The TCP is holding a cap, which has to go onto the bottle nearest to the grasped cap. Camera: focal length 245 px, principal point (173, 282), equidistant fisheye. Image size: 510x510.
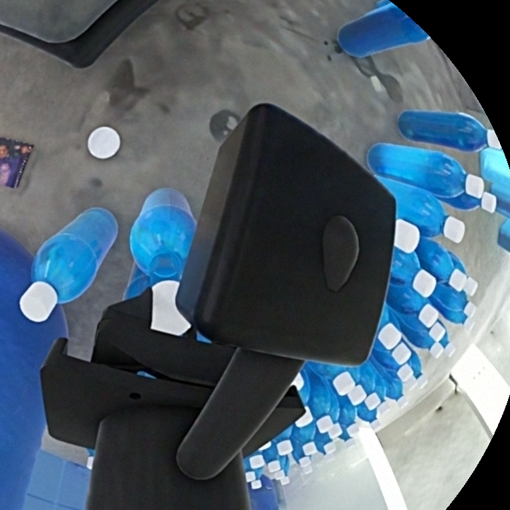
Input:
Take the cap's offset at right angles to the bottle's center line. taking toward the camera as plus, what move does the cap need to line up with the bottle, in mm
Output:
+5.9 mm
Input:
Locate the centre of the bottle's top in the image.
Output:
(165, 279)
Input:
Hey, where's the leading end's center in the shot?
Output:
(169, 299)
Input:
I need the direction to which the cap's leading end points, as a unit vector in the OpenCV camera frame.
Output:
[-0.01, -0.50, 0.87]
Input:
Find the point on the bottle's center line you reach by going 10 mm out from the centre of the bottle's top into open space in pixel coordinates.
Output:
(165, 285)
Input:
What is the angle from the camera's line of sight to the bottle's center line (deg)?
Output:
29 degrees
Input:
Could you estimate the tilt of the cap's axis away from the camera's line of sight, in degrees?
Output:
34 degrees
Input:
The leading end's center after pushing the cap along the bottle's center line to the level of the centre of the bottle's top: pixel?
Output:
(169, 285)
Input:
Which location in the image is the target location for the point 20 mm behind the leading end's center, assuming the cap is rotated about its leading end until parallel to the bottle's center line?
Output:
(169, 316)
